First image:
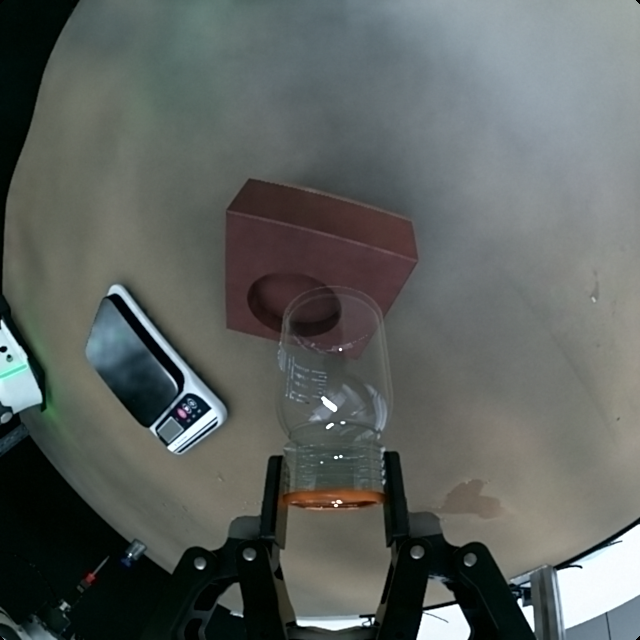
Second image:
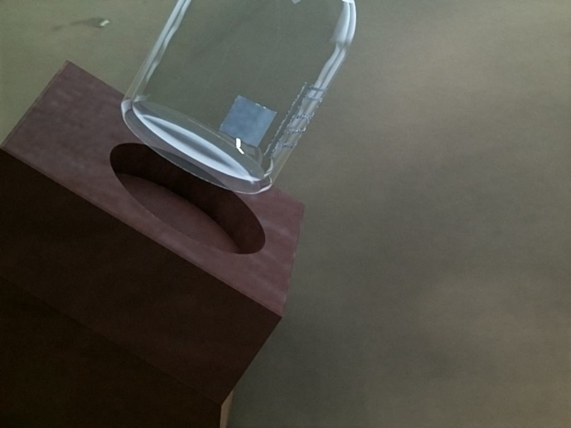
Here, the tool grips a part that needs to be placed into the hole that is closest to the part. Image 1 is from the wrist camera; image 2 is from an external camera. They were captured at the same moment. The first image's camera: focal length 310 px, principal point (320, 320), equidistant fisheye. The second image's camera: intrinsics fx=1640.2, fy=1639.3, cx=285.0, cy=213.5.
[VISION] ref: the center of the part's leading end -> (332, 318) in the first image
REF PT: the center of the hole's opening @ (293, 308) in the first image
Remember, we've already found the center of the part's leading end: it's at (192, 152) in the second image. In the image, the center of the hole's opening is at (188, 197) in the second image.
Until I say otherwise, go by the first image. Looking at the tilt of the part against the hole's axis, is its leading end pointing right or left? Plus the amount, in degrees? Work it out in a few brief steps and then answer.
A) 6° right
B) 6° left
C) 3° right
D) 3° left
Leading end at (332, 318)
50 mm back along its center line: (333, 398)
If it were straight, that would be at (321, 398)
The difference has a component of 11.8 px right
At about 2.09 px/mm, that's 11.8 / 2.09 = 5.6 mm
Its back end leans asin(5.6 / 50) = 6° that way, so its leading end points left
So: B
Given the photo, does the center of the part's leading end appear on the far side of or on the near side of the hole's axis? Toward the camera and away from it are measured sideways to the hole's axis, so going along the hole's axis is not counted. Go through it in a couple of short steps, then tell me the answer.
The first image: leading end at (332, 318), hole at (293, 308)
The second image: leading end at (192, 152), hole at (188, 197)
Let g be the gap along the axis, d the offset away from the first image's camera, and s the offset to the right in the first image
s ≈ 23.5 mm
In the first image it looks 0.5 mm out along the axis: 0.77 g + 0.64 d - 0.05 s = 0.5
In the second image it looks -7.0 mm across the axis (right is positive): 0.99 d - 0.16 s = -7.0
Solving: g = 4.9 mm, d = -3.3 mm
So: Near side
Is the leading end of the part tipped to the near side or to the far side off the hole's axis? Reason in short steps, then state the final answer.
Leading end at (332, 318)
50 mm back along its center line: (333, 398)
If it were straight, that would be at (321, 398)
The difference has a component of 1.5 px to the near side
At about 0.89 px/mm, that's 1.5 / 0.89 = 1.7 mm
Its back end leans asin(1.7 / 50) = 2° that way, so its leading end points to the far side
So: Far side
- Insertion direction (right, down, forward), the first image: [0.13, -0.77, 0.63]
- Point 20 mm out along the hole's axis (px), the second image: (221, 146)
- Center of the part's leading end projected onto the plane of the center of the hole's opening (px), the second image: (184, 164)
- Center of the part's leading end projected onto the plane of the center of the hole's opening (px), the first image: (333, 311)
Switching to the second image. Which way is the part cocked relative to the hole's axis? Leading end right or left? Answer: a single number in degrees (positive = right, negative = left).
3
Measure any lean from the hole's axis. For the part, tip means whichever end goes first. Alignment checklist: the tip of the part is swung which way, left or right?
right
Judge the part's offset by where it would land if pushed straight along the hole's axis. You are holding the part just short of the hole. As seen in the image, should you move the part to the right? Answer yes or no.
Yes
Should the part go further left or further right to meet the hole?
right
